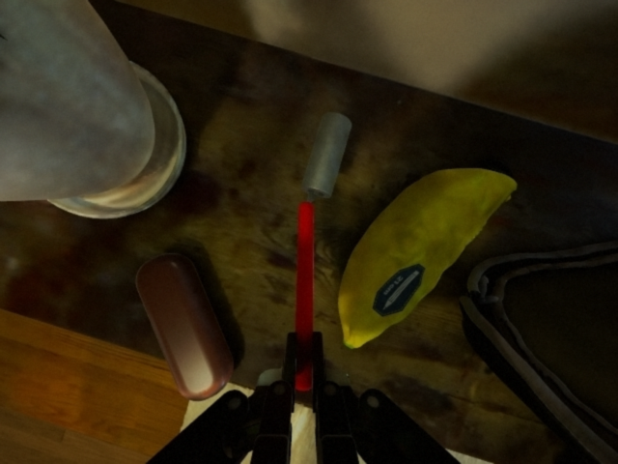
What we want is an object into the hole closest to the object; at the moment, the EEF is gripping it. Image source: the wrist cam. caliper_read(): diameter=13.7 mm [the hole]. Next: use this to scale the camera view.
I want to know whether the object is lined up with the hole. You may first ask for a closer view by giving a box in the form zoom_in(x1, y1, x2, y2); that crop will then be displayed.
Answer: zoom_in(270, 170, 370, 270)
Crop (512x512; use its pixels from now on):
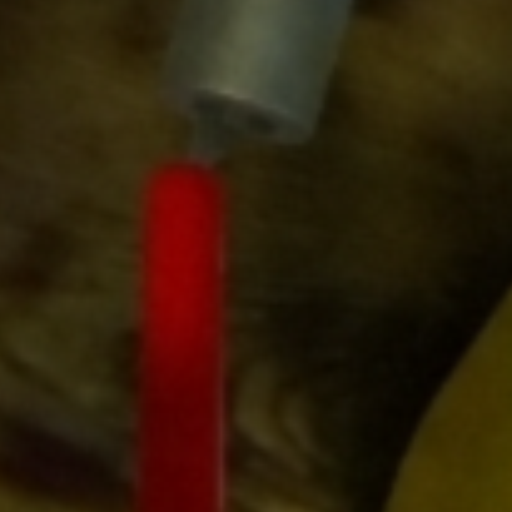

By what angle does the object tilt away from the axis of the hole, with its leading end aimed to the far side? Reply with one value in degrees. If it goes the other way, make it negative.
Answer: 18

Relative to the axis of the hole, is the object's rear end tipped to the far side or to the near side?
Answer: Near side

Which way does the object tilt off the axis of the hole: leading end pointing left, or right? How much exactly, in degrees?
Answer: 14° left

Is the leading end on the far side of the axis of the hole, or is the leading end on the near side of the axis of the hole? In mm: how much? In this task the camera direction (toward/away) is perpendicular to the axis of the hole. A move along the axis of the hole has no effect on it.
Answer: Hard to tell from this view: somewhere between 2.0 mm to the far side and 17.0 mm to the far side. I'd look again from closer, or from another side.
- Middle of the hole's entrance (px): (233, 116)
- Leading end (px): (185, 174)
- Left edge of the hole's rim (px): (191, 103)
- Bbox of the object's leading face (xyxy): [150, 157, 220, 189]
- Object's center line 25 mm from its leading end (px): (182, 323)
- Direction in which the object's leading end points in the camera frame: [0.01, -0.94, 0.33]

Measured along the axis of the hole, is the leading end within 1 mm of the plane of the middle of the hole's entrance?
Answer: No
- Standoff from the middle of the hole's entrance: 10.0 mm
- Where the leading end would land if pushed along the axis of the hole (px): (203, 114)
